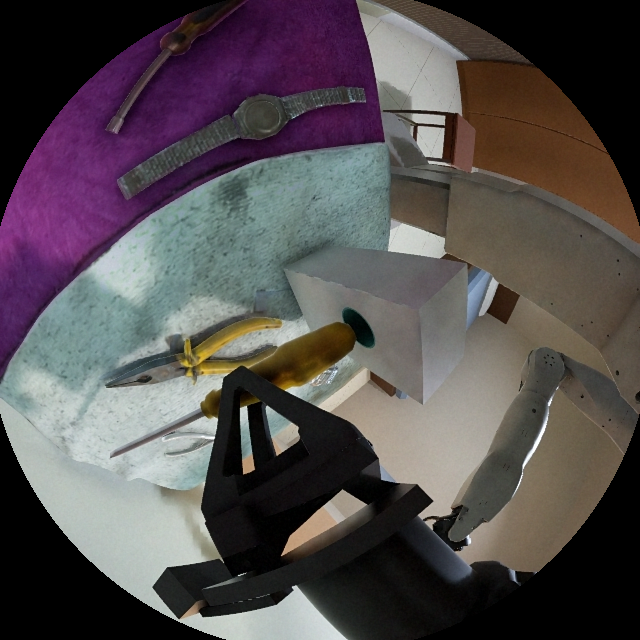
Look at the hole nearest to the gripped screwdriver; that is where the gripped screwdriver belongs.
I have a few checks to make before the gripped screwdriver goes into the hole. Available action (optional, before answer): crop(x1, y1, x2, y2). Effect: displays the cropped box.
crop(260, 280, 430, 450)
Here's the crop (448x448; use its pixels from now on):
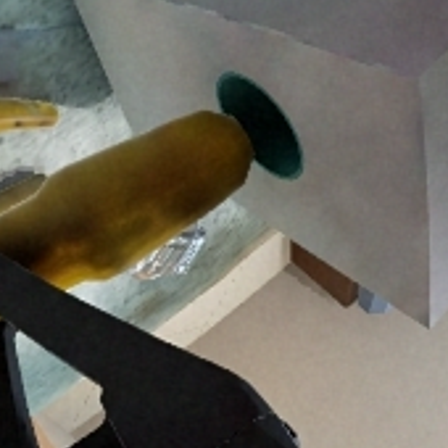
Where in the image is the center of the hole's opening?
(258, 127)
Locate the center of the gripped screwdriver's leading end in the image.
(242, 136)
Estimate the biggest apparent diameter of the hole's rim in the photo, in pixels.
118 px
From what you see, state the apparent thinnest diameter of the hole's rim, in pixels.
51 px
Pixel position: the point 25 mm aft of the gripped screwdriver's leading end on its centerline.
(143, 192)
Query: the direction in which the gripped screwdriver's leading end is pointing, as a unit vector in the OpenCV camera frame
[0.87, -0.48, 0.12]
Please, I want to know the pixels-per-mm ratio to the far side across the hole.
1.9
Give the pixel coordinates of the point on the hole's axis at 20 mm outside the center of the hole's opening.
(189, 178)
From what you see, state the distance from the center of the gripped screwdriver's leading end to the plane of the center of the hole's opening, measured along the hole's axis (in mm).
4.3 mm
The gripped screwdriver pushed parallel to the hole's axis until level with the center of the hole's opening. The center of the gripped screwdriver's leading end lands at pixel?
(256, 125)
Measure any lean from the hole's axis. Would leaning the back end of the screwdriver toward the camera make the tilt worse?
No
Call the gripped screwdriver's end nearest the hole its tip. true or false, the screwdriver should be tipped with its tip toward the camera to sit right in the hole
false
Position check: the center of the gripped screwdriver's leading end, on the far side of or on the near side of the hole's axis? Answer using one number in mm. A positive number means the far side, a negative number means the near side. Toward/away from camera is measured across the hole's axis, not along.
0.1
